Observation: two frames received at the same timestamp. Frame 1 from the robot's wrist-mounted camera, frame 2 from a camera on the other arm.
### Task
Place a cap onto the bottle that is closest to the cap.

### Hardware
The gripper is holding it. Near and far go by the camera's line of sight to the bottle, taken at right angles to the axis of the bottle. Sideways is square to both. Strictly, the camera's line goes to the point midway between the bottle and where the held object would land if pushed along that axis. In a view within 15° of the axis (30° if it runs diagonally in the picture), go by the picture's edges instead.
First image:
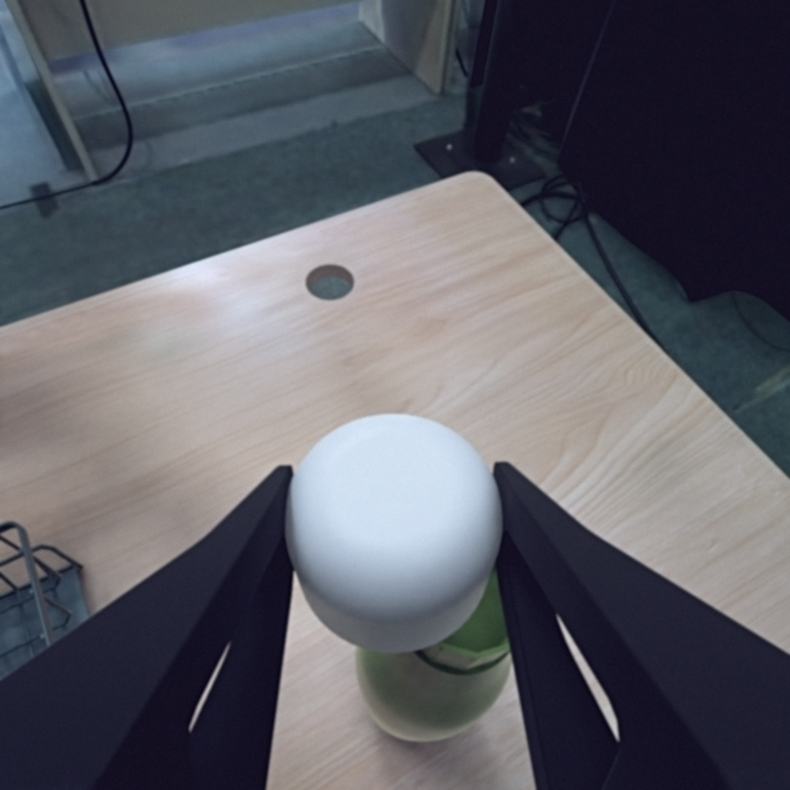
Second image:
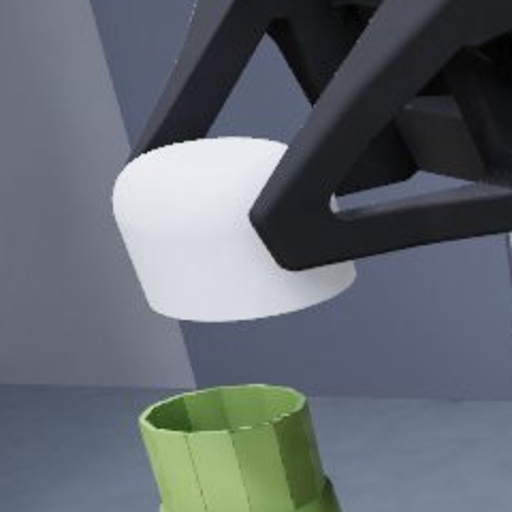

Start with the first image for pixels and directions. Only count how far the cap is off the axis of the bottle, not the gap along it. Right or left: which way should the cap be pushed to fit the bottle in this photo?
It should be pushed to the right.
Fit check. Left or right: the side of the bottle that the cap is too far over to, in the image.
Left
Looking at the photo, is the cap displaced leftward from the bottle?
Yes
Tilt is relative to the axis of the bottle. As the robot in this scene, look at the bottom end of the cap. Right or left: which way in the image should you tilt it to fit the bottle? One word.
left
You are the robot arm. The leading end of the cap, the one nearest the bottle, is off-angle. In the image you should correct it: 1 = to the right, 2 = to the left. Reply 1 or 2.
2
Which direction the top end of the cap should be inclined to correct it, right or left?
It should be inclined to the right.
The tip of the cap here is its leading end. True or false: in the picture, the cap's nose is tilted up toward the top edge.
False
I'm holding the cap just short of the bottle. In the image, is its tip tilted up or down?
Down
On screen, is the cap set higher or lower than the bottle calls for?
lower
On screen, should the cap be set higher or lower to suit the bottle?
higher
